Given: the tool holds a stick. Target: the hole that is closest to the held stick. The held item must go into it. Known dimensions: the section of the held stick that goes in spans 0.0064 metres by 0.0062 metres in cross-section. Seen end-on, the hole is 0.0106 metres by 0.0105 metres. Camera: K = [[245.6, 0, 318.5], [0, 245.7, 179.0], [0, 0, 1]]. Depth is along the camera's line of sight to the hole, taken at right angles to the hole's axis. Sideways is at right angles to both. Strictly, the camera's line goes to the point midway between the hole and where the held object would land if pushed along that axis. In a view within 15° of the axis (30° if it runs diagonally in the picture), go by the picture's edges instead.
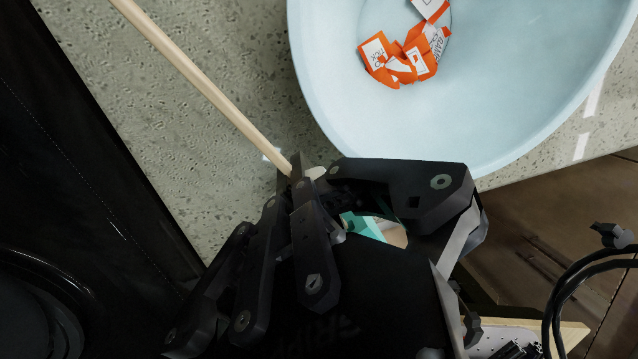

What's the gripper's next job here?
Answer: Tilt the stick's rear end 6° to the far side, pivoting on its leading end. Roll it 6° counterclockwise, as seen from its rear end. Shift the stick 2.1 mm to the near side. Then slide it straight in.
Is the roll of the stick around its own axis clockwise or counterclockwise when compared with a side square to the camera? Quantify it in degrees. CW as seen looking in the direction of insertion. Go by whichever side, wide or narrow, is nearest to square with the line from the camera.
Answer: Unclear from this view: probably between 46° clockwise and 5° clockwise. A closer look or another angle would help.
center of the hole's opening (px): (347, 227)
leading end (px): (344, 227)
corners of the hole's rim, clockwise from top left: (340, 227), (351, 219), (355, 228), (343, 236)
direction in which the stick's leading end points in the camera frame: [0.57, 0.63, 0.53]
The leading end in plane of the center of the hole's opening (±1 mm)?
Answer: yes
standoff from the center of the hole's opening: 0.8 mm
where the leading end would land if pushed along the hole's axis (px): (345, 227)
